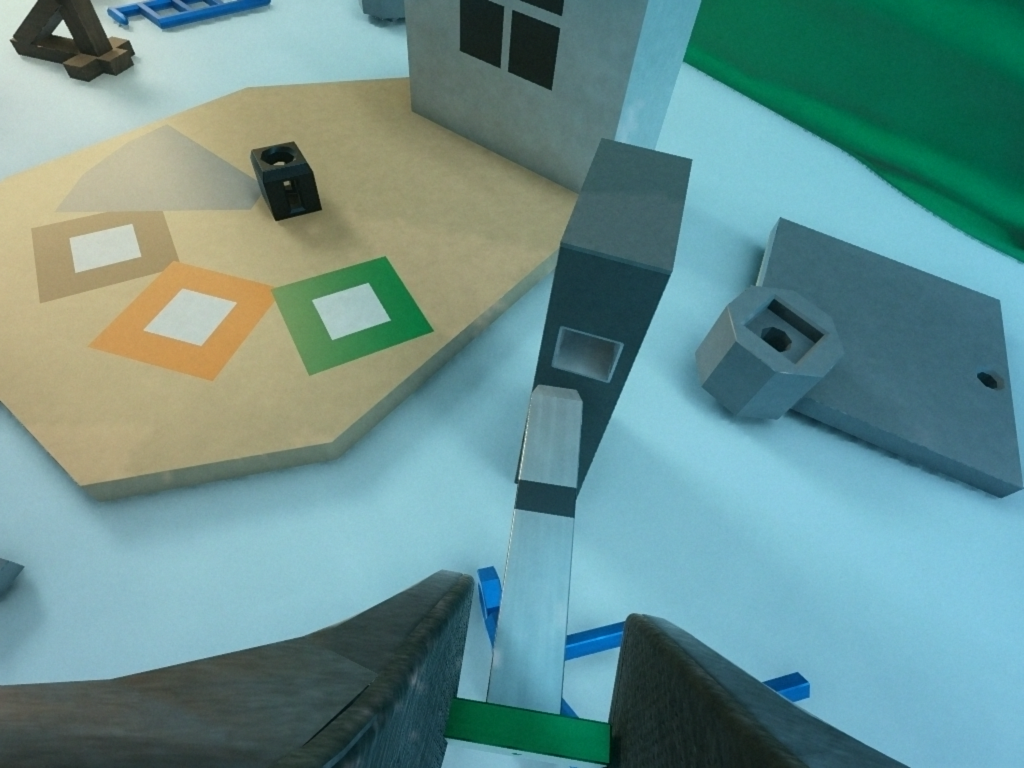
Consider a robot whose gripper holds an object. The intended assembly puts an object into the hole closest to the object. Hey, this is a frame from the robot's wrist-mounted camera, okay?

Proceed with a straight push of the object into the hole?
Not yet. Swing the object's rear end 9° left, pivoting on its leading end. Move the object 3.7 mm right and 5.7 mm to the near side. Then push it straight in.
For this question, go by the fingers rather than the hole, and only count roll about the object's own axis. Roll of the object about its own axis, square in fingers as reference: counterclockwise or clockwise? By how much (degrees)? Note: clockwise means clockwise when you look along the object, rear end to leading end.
0°
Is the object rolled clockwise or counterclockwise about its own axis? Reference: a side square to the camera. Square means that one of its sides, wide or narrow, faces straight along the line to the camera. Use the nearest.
clockwise
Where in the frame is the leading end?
[555, 397]
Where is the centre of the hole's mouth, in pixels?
[585, 355]
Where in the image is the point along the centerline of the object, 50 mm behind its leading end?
[528, 641]
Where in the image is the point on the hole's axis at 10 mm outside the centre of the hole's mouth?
[575, 389]
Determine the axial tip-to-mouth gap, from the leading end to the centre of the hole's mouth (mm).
9.3 mm
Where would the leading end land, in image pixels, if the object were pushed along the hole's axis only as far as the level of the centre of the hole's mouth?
[565, 366]
